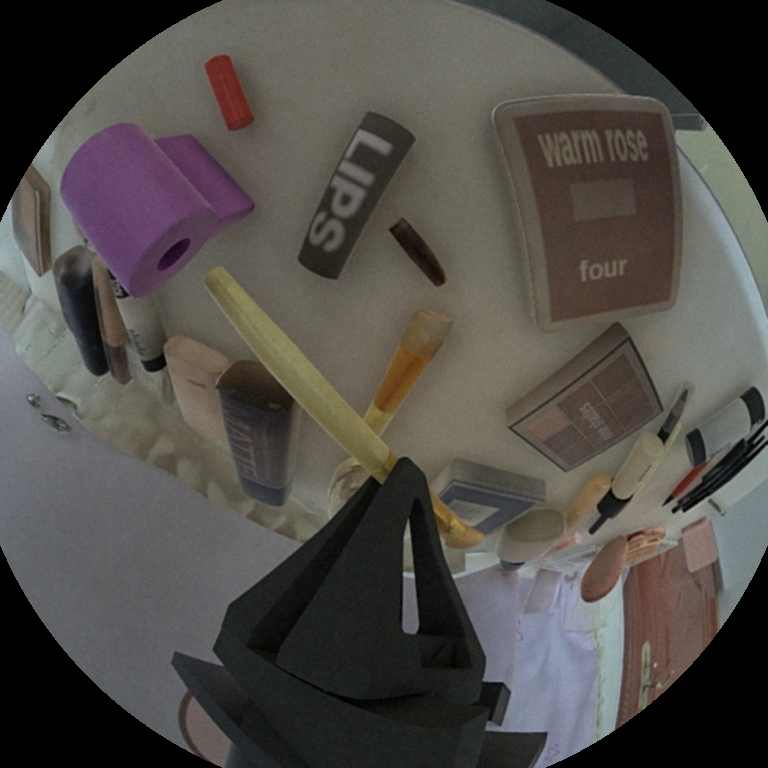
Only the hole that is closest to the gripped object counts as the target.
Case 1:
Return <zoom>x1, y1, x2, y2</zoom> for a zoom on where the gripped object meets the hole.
<zoom>140, 200, 310, 370</zoom>
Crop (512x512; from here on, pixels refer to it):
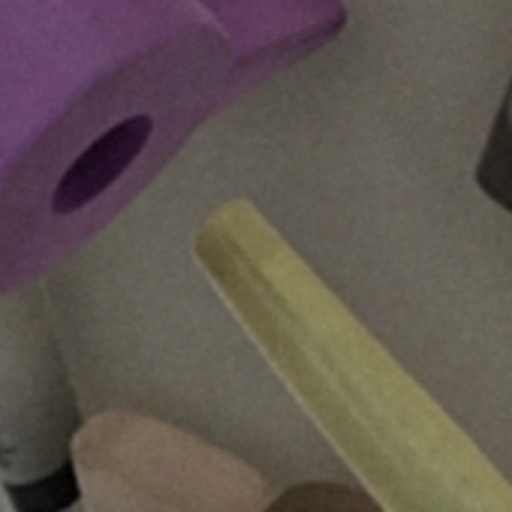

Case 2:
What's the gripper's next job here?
Swing the gripped object's tail end 3° up in the image and 3° away from the camera, pivoting on its leading end. Shift the gripped object 4.3 mm down in the image and 3.8 mm toward the camera. Then push it straight in.
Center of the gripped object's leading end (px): [214, 220]
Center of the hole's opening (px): [102, 164]
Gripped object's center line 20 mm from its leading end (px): [344, 374]
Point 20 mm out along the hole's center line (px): [236, 314]
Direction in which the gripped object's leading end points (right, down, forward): [-0.58, -0.71, -0.40]

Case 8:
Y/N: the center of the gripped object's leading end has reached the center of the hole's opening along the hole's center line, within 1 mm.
No
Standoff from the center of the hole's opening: 11.2 mm
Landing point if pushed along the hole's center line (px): [144, 141]
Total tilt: 4°
